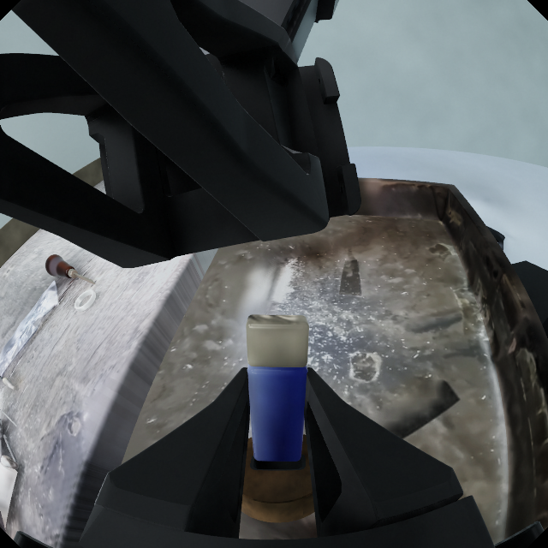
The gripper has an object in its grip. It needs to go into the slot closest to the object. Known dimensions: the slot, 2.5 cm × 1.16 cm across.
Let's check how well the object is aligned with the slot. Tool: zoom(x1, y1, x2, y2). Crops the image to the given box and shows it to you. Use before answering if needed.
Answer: zoom(130, 280, 380, 530)
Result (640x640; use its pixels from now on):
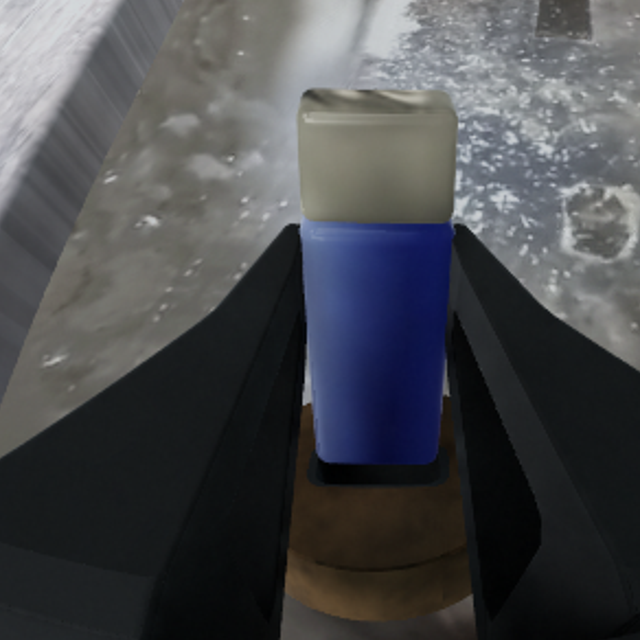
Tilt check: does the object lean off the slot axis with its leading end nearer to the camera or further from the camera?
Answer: further
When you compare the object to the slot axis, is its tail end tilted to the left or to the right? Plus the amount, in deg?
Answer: right, 4°
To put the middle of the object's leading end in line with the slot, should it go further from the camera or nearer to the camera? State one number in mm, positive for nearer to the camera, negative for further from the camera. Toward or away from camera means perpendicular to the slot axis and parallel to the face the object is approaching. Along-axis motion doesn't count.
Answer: 3.1
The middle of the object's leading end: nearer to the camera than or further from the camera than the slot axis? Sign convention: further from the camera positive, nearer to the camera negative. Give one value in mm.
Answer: 3.1
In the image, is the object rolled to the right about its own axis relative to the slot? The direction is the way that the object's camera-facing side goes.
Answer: yes
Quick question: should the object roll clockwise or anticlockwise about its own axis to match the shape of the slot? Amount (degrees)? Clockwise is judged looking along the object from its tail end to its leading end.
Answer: clockwise, 3°
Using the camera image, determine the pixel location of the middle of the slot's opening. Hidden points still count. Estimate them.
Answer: (378, 465)
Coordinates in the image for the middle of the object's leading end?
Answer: (376, 450)
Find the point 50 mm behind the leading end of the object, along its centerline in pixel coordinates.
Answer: (381, 264)
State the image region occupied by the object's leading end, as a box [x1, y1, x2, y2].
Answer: [319, 431, 434, 468]
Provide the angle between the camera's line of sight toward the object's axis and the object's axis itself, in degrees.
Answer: 38°
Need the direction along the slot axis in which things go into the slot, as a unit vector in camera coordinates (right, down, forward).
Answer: [0.07, 1.00, 0.05]
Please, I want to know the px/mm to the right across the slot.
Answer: 5.0
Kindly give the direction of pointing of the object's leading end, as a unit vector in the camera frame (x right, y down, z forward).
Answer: [-0.01, 0.98, 0.20]
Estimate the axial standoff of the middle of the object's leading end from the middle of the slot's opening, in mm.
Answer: 1.9 mm
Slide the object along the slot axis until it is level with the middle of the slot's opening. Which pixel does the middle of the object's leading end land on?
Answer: (377, 456)
